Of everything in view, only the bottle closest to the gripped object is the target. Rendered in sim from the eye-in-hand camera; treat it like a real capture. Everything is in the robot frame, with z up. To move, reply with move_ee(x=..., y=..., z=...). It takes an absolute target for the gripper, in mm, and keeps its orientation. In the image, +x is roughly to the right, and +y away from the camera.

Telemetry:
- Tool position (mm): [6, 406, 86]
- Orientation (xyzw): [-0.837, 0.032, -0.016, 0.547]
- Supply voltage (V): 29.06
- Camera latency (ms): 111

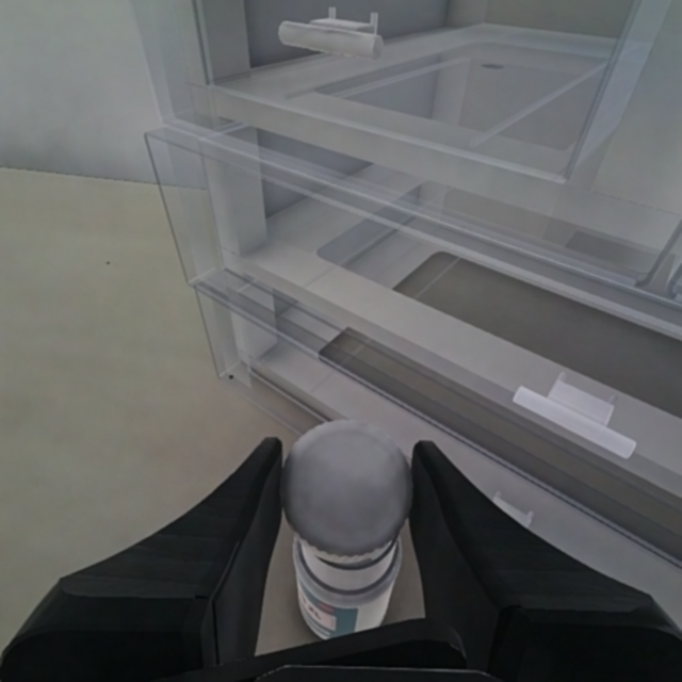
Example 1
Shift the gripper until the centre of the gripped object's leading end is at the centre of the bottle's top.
move_ee(x=8, y=403, z=79)

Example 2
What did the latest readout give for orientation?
[-0.837, 0.032, -0.016, 0.547]
